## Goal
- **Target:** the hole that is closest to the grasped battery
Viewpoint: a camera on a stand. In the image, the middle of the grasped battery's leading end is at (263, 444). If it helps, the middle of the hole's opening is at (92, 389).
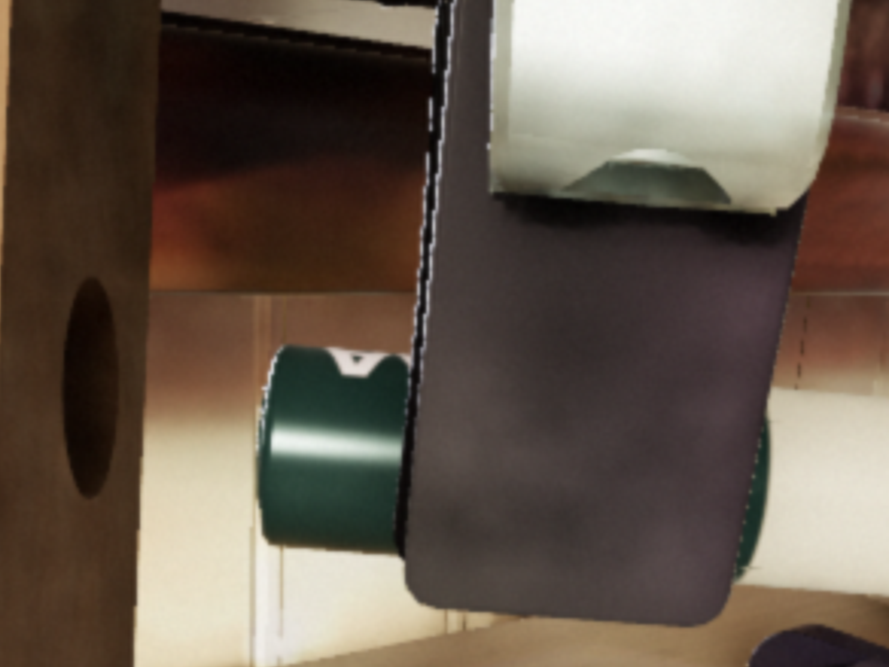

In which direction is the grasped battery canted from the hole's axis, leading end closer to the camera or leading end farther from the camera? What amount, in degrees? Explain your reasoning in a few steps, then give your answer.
If it were straight, the grasped battery would be seen about 83° from end-on
It's seen about 84° from end-on
Its back end leans 84 - 83 = 1° farther from the camera, so its leading end points closer to the camera
Answer: 1° closer
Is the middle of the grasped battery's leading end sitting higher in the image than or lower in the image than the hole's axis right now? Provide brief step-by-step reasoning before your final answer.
Leading end at (263, 444), hole at (92, 389)
Gap along the axis ≈ 12.3 mm
Pushed straight in, it lands at (86, 436)
Its miss has a component of 46.9 px down in the image
Scale that way ≈ 14.34 px/mm
Offset = 46.9 / 14.34 = 3.3 mm
Answer: lower
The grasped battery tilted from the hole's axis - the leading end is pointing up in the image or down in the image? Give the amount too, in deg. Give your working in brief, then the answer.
Leading end at (263, 444)
30 mm back along its center line: (683, 480)
If it were straight, that would be at (685, 465)
The difference has a component of 15.1 px down in the image
At about 14.02 px/mm, that's 15.1 / 14.02 = 1.1 mm
Its back end leans asin(1.1 / 30) = 2° that way, so its leading end points up in the image
Answer: 2° up
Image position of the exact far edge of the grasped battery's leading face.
(273, 443)
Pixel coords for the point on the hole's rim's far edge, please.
(118, 392)
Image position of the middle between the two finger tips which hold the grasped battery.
(556, 544)
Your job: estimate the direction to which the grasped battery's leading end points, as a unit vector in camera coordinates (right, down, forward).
[-0.99, -0.08, -0.06]
